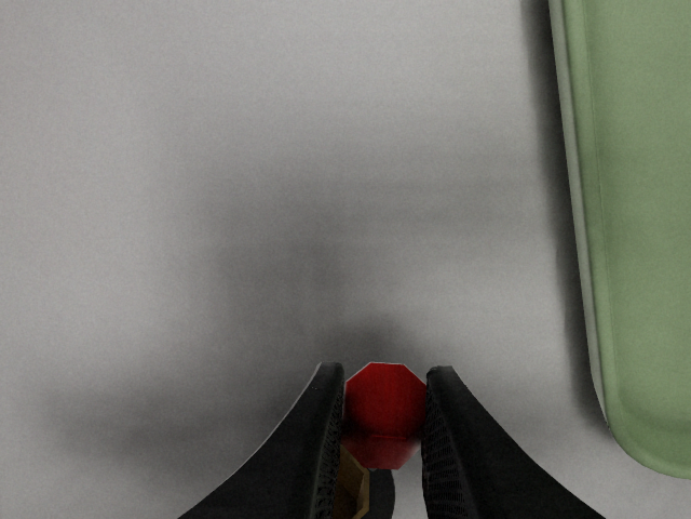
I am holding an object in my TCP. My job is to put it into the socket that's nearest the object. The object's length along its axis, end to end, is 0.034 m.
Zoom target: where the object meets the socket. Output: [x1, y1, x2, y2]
[250, 269, 500, 519]
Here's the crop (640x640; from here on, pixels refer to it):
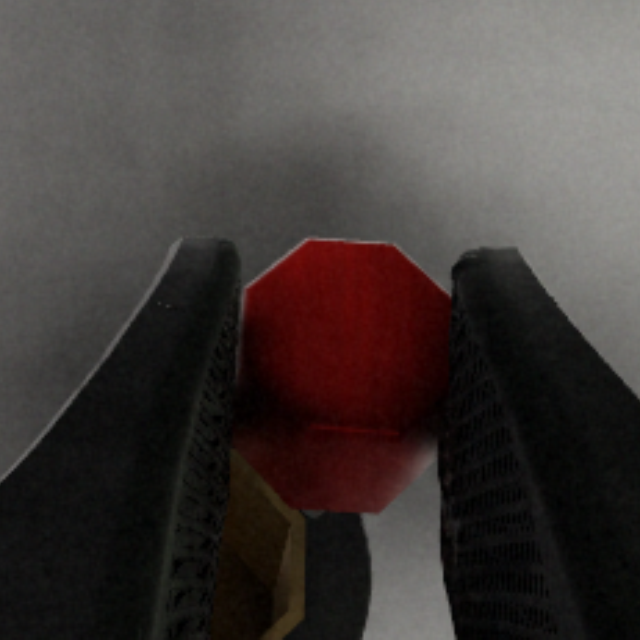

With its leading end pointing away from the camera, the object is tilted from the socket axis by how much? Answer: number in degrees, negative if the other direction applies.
0.7

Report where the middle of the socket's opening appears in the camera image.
[187, 558]

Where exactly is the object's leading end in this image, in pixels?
[312, 507]

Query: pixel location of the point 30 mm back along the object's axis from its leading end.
[346, 357]

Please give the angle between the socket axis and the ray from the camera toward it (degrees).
20.5 degrees

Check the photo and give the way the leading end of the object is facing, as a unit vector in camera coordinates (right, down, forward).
[-0.05, 0.67, 0.74]

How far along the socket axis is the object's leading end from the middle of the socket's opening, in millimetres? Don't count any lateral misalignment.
14.5 mm

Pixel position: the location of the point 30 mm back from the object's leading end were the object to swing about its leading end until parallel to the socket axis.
[353, 354]

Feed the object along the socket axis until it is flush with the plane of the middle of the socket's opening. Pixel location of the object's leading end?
[297, 564]
